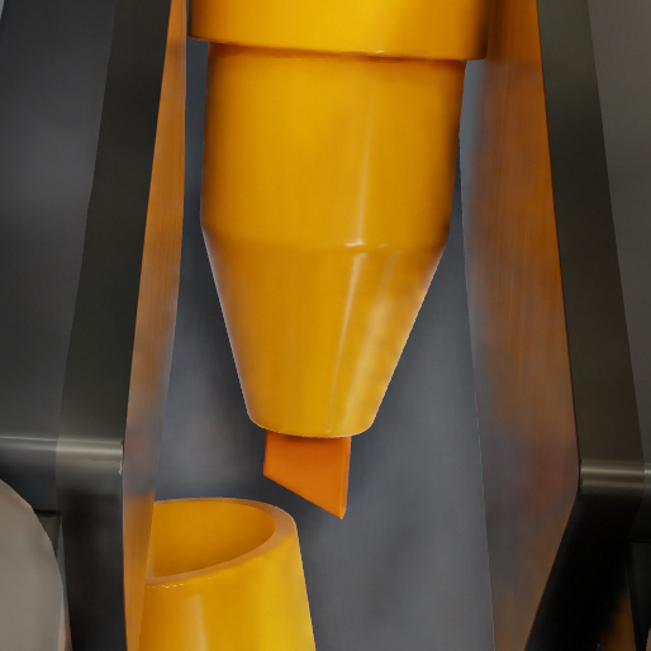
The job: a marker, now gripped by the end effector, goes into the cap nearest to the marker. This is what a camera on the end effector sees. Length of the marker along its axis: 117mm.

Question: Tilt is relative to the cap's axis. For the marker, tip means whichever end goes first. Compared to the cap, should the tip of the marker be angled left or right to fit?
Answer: Right.
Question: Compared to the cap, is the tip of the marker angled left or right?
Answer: Left.
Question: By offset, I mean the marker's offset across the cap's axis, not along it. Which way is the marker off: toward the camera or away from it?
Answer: Toward the camera, 3 mm.
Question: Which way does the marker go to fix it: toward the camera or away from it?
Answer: Away from the camera, 3 mm.
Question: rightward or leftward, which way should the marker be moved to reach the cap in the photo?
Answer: leftward
